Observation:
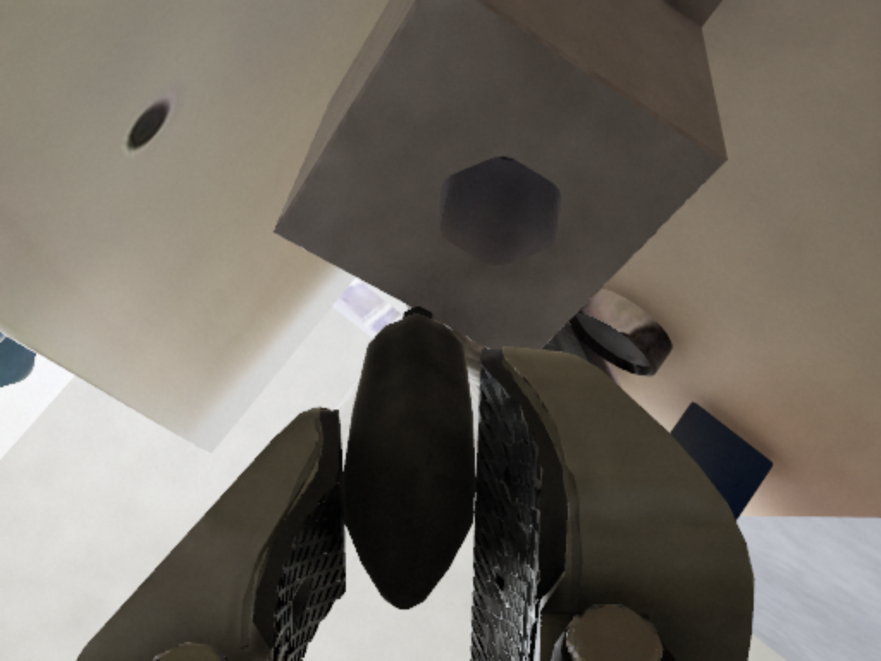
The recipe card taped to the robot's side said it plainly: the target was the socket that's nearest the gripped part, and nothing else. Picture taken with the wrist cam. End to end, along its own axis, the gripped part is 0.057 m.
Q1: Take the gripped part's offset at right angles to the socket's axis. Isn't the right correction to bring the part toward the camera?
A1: Yes
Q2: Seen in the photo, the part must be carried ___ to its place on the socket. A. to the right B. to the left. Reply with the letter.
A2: A
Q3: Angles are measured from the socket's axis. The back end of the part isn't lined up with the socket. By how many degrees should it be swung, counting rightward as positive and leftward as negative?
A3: -6°
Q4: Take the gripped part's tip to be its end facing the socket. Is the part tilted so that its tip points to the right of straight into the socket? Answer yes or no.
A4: no
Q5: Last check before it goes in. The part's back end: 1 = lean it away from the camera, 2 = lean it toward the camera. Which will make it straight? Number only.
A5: 1
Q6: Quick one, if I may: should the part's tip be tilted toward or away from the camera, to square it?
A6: Toward
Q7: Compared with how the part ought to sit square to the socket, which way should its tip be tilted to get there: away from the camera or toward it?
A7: Toward it
